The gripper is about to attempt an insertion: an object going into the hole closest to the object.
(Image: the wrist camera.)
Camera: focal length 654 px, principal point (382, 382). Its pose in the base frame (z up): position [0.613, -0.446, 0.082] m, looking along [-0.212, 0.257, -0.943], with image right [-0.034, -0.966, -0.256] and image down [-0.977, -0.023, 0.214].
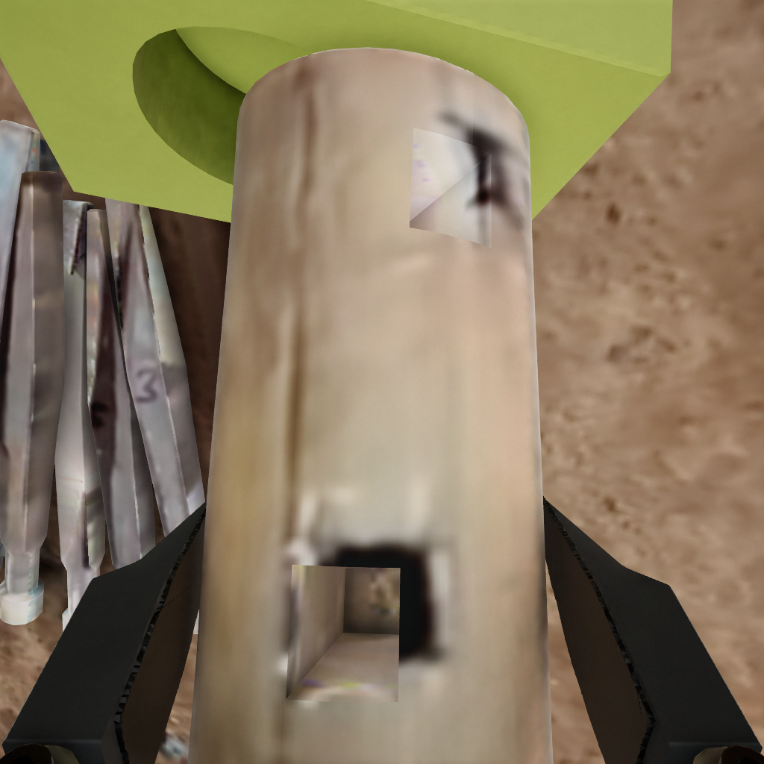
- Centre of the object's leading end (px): (378, 144)
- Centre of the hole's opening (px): (266, 130)
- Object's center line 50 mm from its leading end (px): (373, 363)
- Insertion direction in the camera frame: [0.12, -0.97, 0.22]
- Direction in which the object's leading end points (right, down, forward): [0.02, -0.98, 0.21]
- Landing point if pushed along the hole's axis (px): (383, 112)
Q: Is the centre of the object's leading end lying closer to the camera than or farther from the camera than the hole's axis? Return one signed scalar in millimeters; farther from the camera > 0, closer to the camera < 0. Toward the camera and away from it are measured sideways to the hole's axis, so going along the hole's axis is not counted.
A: -17
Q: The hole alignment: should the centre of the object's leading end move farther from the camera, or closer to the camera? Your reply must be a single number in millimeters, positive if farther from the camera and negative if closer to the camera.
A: 17
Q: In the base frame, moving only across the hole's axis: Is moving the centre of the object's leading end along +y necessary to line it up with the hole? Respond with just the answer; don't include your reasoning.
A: Yes
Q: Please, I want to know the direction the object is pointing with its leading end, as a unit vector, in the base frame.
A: [0.91, 0.06, -0.41]
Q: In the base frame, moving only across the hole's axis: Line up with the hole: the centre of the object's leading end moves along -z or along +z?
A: -z
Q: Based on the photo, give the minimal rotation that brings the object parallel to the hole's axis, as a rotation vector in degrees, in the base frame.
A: [-2, 2, -5]
